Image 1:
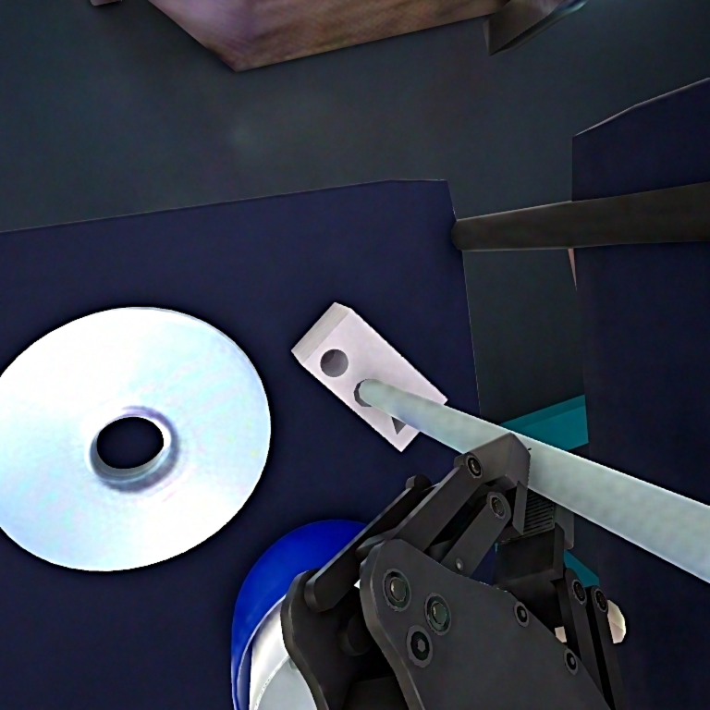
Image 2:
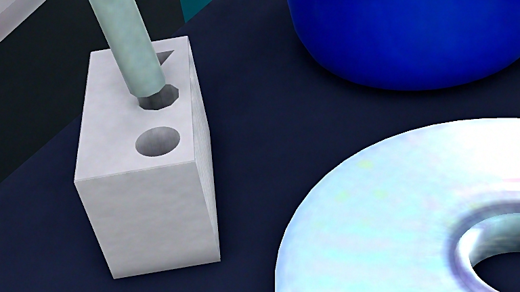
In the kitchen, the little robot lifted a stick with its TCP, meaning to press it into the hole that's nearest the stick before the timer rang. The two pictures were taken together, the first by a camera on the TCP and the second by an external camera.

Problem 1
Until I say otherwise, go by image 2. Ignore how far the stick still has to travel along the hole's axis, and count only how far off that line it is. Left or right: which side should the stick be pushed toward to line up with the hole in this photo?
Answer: right

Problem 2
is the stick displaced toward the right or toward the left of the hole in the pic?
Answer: toward the left

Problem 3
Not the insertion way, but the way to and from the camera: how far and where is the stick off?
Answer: 1.7 mm too close to the camera

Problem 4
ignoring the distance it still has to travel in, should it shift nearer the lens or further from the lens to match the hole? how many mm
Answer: further from the lens, 1.7 mm

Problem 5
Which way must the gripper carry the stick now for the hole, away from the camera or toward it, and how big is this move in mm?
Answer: Away from the camera, 1.7 mm.

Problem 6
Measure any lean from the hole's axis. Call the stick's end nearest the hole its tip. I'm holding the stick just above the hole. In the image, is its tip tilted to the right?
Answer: Yes
